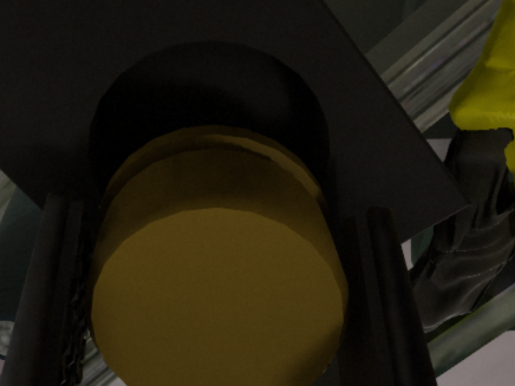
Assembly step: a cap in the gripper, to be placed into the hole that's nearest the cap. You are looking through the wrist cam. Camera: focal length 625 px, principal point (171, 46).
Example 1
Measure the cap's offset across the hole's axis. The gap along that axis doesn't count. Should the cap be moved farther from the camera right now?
No

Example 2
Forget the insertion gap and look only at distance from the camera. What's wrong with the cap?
Too far from the camera.

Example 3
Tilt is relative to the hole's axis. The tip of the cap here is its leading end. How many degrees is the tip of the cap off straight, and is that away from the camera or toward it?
5°, away from the camera
